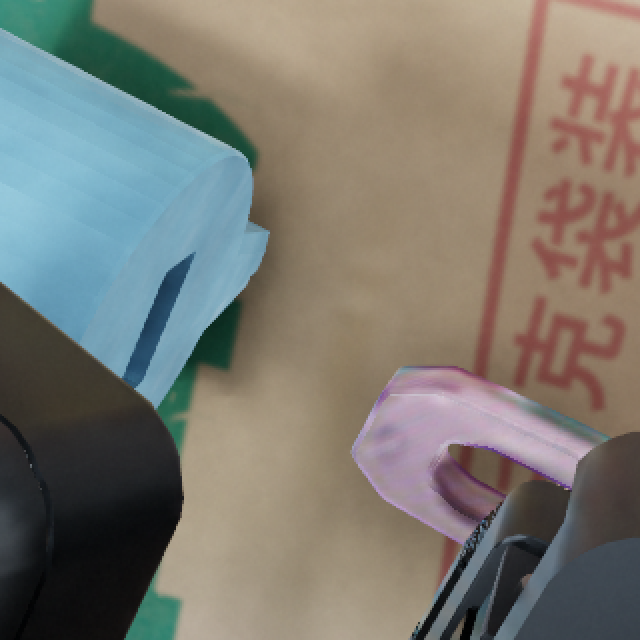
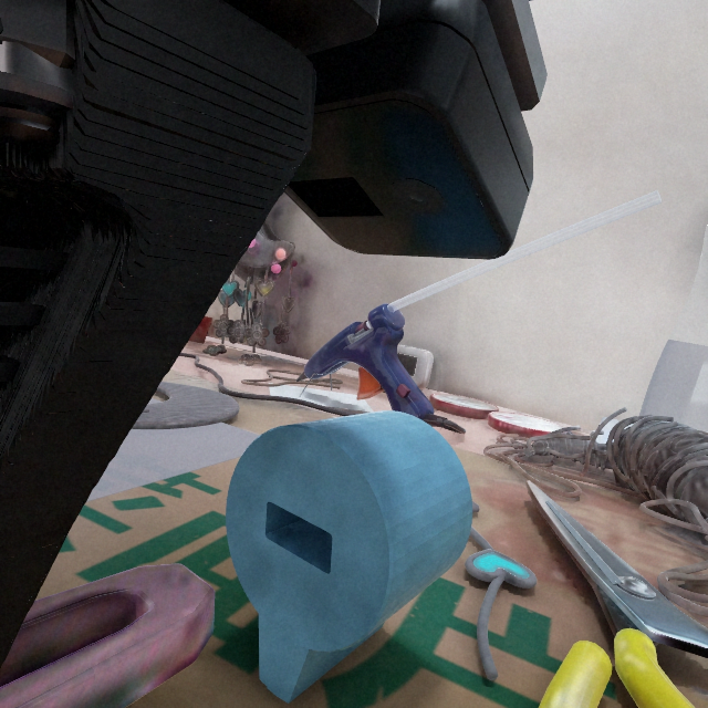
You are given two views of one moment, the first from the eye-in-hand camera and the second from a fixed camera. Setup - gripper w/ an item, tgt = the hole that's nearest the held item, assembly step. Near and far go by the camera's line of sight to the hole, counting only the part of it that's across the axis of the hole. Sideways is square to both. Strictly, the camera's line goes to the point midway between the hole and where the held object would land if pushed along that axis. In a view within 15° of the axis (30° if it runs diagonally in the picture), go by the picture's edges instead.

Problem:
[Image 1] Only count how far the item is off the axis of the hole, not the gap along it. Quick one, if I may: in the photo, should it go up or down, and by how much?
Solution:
Down, 3 mm

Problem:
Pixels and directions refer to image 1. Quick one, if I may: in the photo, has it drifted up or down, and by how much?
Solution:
Up, 3 mm

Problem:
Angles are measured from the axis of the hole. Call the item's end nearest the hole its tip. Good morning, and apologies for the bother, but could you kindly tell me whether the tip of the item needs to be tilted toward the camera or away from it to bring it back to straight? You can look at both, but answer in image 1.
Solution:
Away

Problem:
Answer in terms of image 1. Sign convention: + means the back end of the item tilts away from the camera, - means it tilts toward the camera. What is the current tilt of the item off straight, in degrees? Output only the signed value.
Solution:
+2
